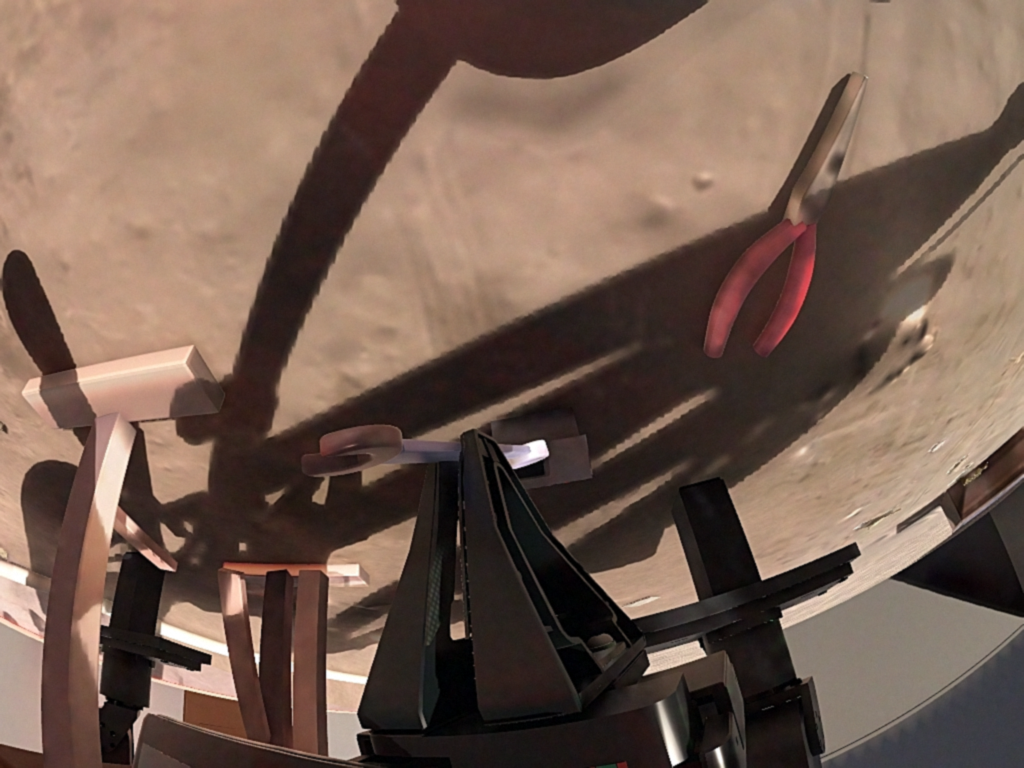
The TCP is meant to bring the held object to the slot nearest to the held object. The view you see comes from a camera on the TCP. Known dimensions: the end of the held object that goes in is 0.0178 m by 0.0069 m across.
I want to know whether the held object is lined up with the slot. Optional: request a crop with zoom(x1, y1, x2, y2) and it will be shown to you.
zoom(480, 400, 580, 500)
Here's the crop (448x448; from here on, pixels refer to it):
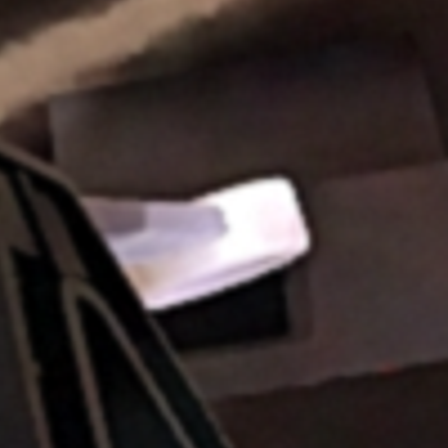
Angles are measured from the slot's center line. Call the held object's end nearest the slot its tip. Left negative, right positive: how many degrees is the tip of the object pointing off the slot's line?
20°
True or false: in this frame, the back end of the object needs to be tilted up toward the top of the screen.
True
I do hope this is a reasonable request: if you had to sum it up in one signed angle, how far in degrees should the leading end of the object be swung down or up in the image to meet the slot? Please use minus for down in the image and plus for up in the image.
-4°
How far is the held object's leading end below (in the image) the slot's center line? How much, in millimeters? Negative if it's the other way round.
-6.0
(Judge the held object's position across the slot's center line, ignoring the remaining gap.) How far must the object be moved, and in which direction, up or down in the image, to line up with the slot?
6.0 mm down
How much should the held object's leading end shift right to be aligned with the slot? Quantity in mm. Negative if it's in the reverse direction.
-4.7
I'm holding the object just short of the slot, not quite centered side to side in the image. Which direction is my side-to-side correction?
Leftward.
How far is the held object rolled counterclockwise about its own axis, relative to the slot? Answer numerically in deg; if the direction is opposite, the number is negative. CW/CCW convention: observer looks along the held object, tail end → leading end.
11
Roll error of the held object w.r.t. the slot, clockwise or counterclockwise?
counterclockwise
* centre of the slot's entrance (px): (199, 309)
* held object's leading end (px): (244, 243)
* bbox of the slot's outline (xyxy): [103, 254, 296, 363]
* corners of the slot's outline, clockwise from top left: (103, 283), (283, 254), (296, 334), (115, 363)
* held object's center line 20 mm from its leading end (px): (168, 246)
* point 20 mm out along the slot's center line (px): (195, 304)
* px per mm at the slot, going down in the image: 9.5
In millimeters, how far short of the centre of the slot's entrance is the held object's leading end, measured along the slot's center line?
Hard to tell from nearly end-on: probably 0 to 18 mm. A look from the side would help.
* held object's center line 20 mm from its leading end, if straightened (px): (245, 230)
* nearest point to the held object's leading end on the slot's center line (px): (196, 305)
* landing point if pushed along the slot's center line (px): (244, 251)
